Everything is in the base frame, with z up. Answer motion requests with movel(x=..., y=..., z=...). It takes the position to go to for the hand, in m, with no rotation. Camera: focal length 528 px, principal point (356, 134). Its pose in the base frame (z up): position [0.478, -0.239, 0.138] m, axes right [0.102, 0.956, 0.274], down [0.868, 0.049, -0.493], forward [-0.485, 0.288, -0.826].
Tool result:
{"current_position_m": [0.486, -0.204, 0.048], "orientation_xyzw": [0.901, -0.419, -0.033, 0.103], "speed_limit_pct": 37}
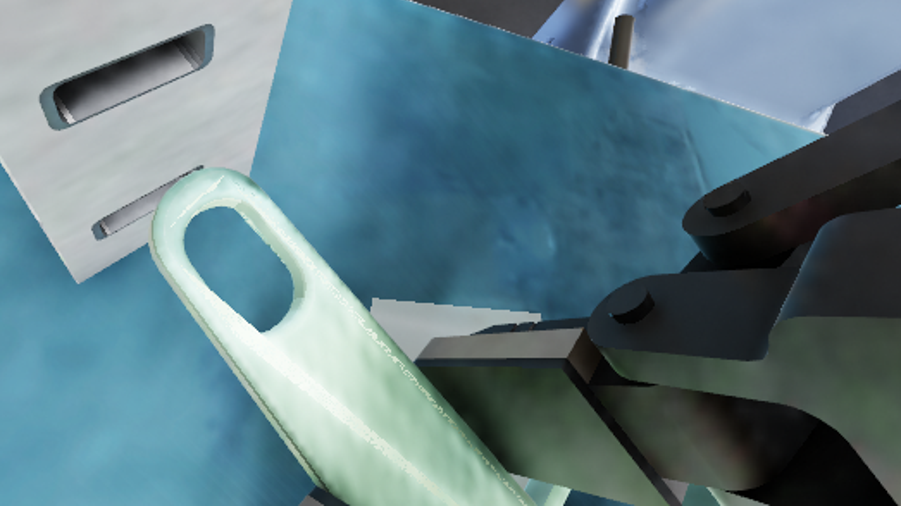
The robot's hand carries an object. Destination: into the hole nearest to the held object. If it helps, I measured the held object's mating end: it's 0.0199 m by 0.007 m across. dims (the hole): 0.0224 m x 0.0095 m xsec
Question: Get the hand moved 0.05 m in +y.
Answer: movel(x=0.486, y=-0.154, z=0.048)
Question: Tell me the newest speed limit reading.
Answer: 37%
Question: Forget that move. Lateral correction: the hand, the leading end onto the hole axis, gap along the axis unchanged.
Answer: movel(x=0.485, y=-0.203, z=0.059)
